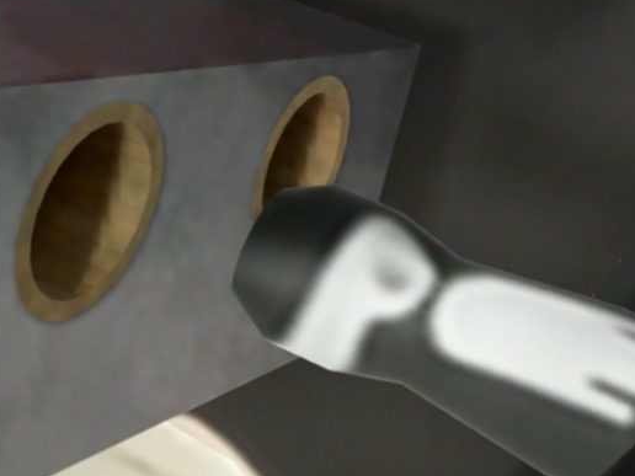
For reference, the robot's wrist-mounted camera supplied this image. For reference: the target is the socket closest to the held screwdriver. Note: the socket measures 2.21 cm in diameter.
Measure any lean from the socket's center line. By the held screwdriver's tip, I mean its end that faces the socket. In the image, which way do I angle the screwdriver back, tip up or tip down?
Tip down
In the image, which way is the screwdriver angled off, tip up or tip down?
Tip up
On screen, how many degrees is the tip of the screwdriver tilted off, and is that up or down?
3°, up
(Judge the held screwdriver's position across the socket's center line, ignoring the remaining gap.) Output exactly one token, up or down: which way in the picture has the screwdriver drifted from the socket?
up
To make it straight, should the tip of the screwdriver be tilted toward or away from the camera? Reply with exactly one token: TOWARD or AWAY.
AWAY
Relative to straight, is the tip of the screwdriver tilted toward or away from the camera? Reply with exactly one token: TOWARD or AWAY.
TOWARD
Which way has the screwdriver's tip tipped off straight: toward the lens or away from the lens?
Toward the lens, by 10°.
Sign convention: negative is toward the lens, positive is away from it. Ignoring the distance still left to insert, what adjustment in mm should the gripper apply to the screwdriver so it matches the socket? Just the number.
-6
